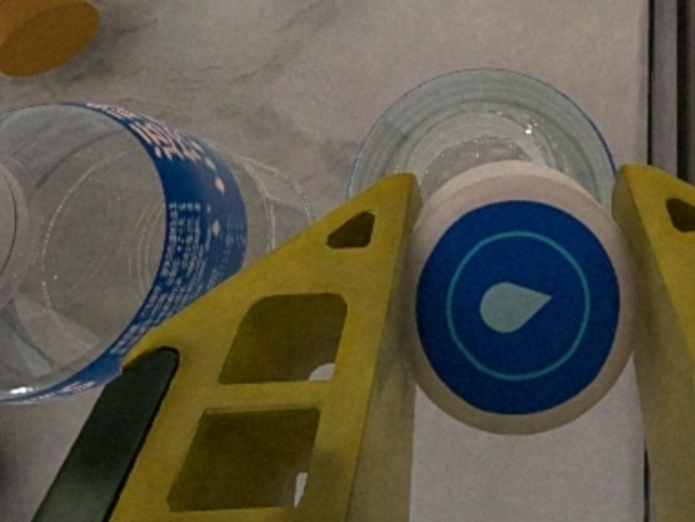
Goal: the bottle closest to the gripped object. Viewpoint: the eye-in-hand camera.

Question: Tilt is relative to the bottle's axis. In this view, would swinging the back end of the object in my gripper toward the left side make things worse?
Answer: No

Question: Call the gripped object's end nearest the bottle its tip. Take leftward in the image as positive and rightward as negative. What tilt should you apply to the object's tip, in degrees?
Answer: -2°

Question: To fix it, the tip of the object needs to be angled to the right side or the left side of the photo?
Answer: It needs to be angled to the right side.

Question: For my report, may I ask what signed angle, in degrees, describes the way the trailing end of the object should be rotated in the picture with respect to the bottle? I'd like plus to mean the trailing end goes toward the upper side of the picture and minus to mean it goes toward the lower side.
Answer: +12°

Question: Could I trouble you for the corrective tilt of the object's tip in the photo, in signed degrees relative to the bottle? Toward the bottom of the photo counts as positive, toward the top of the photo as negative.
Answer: +12°

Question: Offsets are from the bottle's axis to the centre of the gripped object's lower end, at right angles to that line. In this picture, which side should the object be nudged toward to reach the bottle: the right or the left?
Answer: It should be nudged toward the left.

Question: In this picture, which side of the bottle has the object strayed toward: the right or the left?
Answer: It has strayed toward the right.

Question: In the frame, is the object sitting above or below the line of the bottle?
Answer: Below
